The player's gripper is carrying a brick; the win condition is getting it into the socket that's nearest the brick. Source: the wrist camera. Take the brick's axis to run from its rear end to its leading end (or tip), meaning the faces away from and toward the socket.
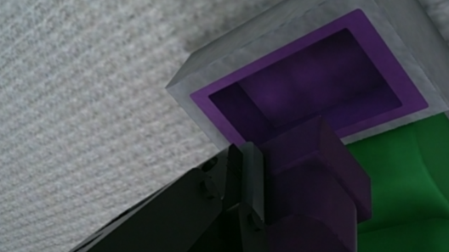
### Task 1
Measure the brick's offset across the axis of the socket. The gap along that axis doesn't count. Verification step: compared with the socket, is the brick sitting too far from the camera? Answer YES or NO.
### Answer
YES
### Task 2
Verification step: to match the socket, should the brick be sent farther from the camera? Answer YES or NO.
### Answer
NO
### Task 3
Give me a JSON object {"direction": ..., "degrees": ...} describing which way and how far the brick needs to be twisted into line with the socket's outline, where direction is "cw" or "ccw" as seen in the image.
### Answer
{"direction": "ccw", "degrees": 2}
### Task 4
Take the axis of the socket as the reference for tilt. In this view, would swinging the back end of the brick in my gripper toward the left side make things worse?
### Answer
No
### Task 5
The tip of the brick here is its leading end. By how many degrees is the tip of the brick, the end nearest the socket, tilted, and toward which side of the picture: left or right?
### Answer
10° to the left
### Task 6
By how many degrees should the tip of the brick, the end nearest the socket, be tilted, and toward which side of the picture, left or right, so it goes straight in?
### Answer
10° to the right
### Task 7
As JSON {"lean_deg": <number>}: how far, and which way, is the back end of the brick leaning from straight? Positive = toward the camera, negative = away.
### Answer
{"lean_deg": 10}
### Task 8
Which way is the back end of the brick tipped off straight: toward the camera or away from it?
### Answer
The back end is tipped toward the camera.
